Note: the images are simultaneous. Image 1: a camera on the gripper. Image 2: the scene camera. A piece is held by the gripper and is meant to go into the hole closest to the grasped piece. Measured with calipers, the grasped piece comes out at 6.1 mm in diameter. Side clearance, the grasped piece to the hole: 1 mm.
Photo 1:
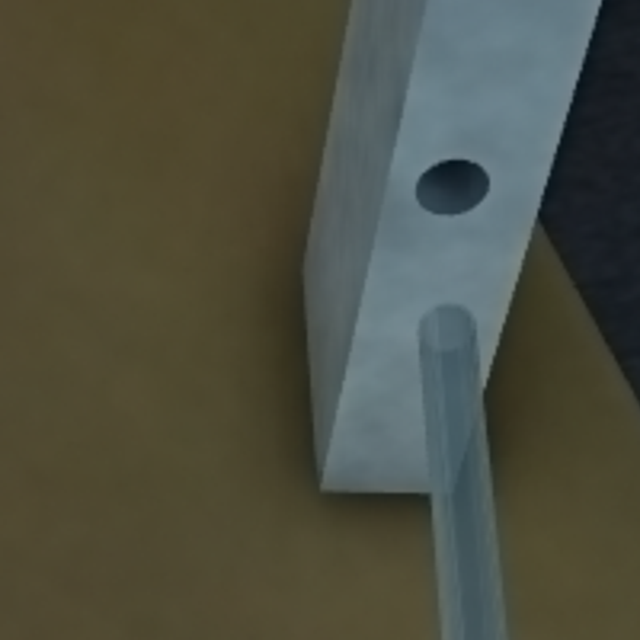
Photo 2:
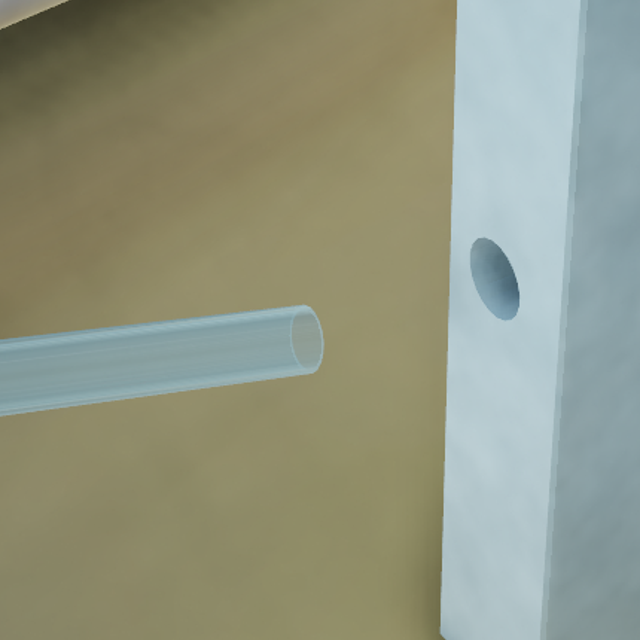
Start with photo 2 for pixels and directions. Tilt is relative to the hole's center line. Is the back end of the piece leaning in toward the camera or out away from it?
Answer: toward
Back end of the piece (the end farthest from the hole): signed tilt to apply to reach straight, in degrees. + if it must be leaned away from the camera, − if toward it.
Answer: 6°
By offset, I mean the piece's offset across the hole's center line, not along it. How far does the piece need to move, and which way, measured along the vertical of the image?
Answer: 1 mm toward the bottom
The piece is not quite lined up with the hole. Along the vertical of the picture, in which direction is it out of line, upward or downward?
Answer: Upward
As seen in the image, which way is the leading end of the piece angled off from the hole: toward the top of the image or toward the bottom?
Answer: bottom
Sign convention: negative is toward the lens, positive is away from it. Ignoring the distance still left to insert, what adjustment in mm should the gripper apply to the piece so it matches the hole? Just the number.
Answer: -2
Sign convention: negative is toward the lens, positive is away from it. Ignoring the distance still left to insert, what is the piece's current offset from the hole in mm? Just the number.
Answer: 2
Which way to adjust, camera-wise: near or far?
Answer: Near.
